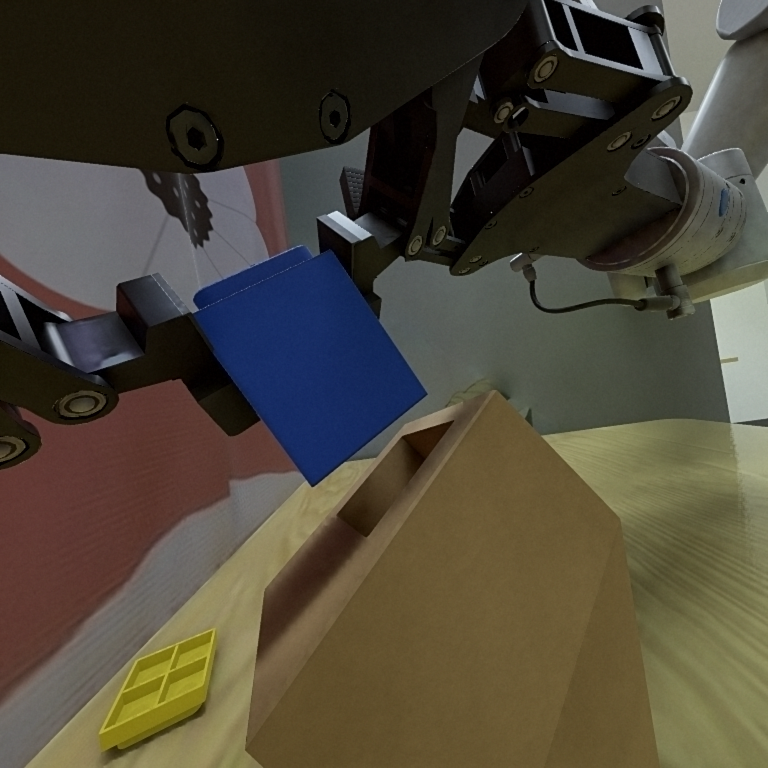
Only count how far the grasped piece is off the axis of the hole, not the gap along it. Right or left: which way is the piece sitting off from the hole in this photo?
right

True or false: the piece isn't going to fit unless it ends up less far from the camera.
False

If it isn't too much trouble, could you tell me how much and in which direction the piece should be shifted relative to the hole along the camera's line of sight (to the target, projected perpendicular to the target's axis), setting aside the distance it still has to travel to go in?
4.2 mm away from the camera

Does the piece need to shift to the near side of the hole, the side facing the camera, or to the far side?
far

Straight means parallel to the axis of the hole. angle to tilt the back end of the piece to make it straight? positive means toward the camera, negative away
-5°

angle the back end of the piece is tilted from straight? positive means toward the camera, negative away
+5°

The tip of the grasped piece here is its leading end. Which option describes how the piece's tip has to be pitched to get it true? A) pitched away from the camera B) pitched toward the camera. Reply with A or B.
B

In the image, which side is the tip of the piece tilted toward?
Left

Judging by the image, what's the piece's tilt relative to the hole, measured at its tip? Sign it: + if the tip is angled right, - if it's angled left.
-9°

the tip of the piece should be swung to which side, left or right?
right
